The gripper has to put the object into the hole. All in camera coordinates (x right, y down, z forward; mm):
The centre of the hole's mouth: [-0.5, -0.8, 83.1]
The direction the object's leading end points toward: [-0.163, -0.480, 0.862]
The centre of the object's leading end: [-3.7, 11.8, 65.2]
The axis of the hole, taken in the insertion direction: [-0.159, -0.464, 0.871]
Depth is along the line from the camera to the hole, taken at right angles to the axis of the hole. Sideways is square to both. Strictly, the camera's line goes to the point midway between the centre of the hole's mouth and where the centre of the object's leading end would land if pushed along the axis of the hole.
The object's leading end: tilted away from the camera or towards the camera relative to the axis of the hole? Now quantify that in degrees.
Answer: Towards, 1.1°
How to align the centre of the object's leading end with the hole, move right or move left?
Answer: Right
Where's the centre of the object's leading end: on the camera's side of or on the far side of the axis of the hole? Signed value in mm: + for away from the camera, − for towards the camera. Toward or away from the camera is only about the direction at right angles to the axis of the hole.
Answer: +1.3
